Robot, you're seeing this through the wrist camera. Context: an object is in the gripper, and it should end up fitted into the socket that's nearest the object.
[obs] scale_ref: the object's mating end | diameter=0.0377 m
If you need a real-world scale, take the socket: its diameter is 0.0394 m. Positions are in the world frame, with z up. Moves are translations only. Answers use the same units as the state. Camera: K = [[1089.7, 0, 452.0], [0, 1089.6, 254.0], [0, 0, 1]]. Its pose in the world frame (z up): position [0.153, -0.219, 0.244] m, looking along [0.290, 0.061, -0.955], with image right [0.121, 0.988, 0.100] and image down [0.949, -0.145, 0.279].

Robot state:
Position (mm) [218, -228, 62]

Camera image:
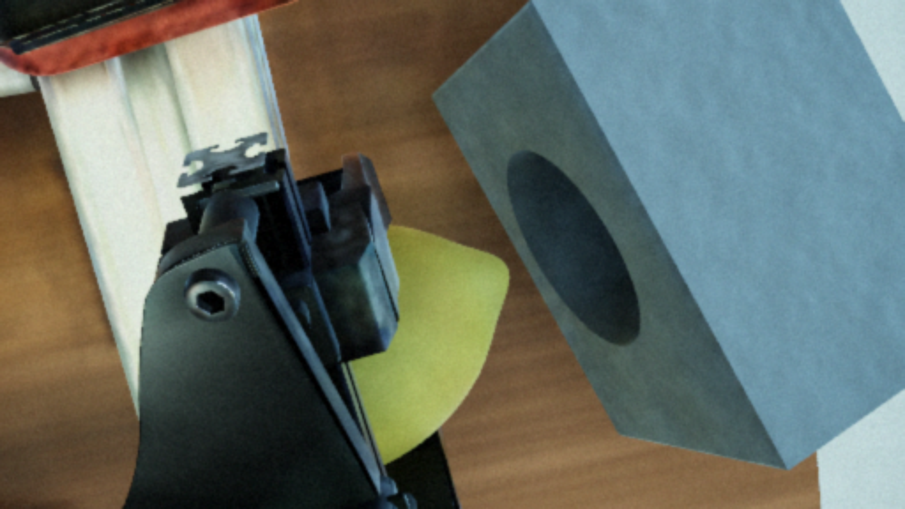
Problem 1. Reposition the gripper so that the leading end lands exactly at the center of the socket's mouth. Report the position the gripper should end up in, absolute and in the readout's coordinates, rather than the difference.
[218, -216, 57]
